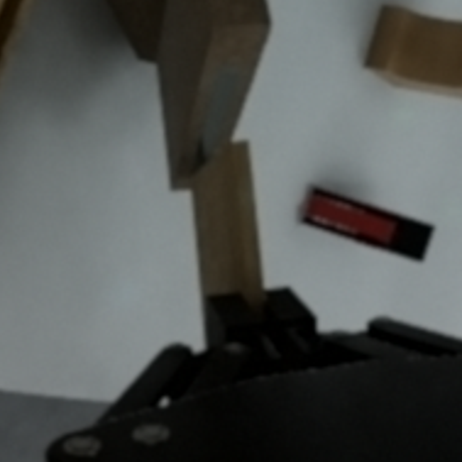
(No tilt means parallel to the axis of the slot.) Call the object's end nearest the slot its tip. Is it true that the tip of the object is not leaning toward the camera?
No
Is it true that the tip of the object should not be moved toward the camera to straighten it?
Yes
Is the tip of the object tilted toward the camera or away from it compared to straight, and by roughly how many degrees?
Toward the camera, 15°
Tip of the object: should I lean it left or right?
Left.
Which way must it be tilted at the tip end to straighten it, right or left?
left
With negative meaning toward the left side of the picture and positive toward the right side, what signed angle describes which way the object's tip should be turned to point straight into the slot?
-2°
